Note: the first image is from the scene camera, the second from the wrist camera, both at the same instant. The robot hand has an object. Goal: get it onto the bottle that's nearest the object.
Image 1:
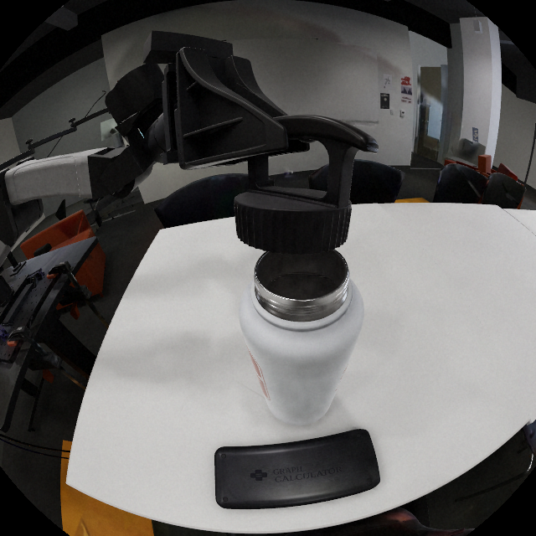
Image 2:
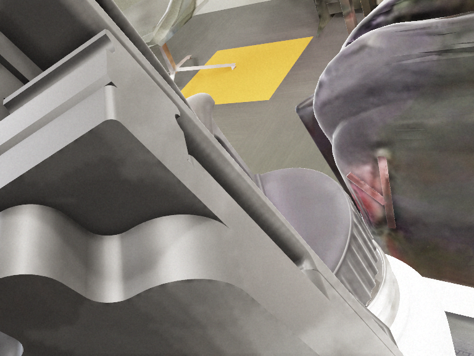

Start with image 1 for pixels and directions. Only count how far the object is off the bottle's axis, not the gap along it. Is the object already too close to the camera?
No
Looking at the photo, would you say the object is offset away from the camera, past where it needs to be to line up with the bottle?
Yes
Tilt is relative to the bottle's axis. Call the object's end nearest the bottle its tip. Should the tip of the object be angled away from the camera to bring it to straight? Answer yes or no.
yes
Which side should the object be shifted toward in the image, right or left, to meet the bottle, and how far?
Right, 5 mm
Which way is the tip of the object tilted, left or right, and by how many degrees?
Left, 4.4 degrees
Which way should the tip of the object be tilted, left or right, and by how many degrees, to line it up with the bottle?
Right, 4.4 degrees
